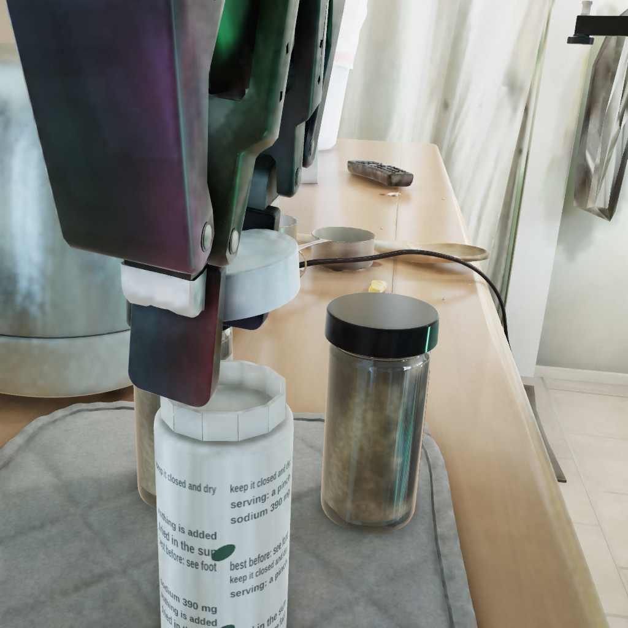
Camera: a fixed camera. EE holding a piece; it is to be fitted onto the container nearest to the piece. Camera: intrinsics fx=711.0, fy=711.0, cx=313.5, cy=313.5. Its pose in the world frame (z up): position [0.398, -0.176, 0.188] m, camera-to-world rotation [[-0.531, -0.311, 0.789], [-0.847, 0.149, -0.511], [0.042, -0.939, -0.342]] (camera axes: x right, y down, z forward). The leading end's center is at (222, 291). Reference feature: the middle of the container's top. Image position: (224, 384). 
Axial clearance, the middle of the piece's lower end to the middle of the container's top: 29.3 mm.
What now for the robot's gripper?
Tilt the piece's rear end 5° to the right and 2° away from the viewer, pivoting on its leading end. Shift the piece 3.6 mm away from the viewer. Then guide it straight on.

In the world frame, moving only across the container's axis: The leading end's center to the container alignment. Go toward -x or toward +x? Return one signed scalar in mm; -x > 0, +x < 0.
-3.0

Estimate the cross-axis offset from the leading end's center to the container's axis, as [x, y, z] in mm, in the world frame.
[3.0, -2.0, 0.0]

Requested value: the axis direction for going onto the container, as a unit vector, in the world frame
[0.00, 0.00, -1.00]

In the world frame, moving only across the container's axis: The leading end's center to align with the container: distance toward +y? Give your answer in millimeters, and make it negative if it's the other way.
-2.0
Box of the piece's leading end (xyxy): [143, 265, 299, 323]
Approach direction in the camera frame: [-0.04, 0.94, 0.34]
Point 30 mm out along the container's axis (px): (224, 284)
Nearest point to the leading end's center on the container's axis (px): (224, 287)
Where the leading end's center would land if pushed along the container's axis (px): (222, 390)
